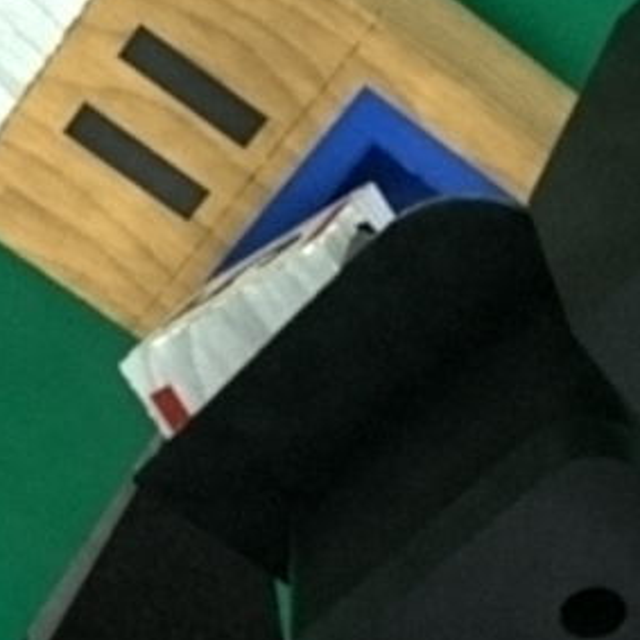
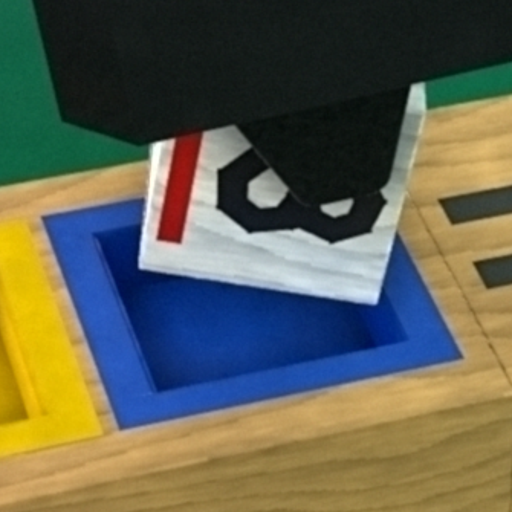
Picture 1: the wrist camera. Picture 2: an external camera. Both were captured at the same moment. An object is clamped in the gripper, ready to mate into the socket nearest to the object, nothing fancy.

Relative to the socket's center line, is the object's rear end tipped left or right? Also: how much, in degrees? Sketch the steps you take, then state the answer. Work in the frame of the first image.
Leading end at [343, 324]
10 mm back along its center line: [326, 350]
If it were straight, that would be at [336, 361]
The difference has a component of 11.4 px left
At about 7.62 px/mm, that's 11.4 / 7.62 = 1.5 mm
Its rear end leans asin(1.5 / 10) = 9° that way, so its leading end points right
So: left, 9°
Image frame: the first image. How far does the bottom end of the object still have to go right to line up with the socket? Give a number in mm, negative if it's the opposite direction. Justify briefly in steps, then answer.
Leading end at [343, 324], socket at [393, 291]
Gap along the axis ≈ 5.7 mm
Pushed straight in, it lands at [347, 305]
Its miss has a component of 44.2 px left
Scale that way ≈ 6.99 px/mm
Offset = 44.2 / 6.99 = 6.3 mm
So: 6.3
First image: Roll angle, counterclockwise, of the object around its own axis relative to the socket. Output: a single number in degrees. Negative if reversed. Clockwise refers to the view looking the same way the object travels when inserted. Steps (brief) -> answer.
Across its leading end, its midline runs from [284, 235] to [402, 414]
Matched to the socket, that would run from [261, 255] to [426, 394]
So it's rolled about 18° clockwise
So: -18
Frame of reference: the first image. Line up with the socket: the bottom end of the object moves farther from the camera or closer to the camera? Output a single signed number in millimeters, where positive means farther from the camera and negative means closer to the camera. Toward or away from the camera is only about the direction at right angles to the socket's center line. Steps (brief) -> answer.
The first image: leading end at [343, 324], socket at [393, 291]
The second image: leading end at [261, 217], socket at [246, 285]
Let g be the gap along the axis, d the offset away from the first image's camera, and s the offset to the right in the first image
s ≈ -6.3 mm
In the first image it looks 5.4 mm out along the axis: 0.45 g + 0.89 d + 0.04 s = 5.4
In the second image it looks 8.8 mm out along the axis: 0.77 g + 0.45 d - 0.45 s = 8.8
Solving: g = 5.7 mm, d = 3.5 mm
So: -3.5
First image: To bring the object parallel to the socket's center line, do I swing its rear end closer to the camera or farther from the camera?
farther
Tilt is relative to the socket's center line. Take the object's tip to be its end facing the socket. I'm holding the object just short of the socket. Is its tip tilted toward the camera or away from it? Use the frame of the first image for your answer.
Away from the camera.
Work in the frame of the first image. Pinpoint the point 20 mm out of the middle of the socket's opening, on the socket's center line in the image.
[386, 363]
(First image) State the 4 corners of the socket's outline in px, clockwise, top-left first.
[372, 141], [555, 277], [413, 429], [237, 305]
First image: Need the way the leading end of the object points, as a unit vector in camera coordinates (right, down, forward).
[0.21, -0.18, 0.96]
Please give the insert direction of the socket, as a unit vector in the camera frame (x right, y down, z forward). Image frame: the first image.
[0.08, -0.33, 0.94]
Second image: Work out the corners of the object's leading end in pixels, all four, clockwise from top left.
[151, 132], [374, 168], [376, 307], [138, 270]
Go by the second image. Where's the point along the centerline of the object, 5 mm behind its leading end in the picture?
[267, 186]
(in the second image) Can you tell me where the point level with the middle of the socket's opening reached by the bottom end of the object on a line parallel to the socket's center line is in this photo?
[262, 251]
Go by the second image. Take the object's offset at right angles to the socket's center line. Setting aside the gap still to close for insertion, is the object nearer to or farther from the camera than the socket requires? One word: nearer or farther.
farther
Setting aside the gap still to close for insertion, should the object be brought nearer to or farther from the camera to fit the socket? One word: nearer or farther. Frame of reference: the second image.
nearer
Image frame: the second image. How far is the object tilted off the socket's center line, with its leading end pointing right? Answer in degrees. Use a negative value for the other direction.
-11
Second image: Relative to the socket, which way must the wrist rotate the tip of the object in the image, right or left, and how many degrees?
Right, 11 degrees
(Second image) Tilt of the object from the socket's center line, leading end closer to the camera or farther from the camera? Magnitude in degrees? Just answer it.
closer, 1°
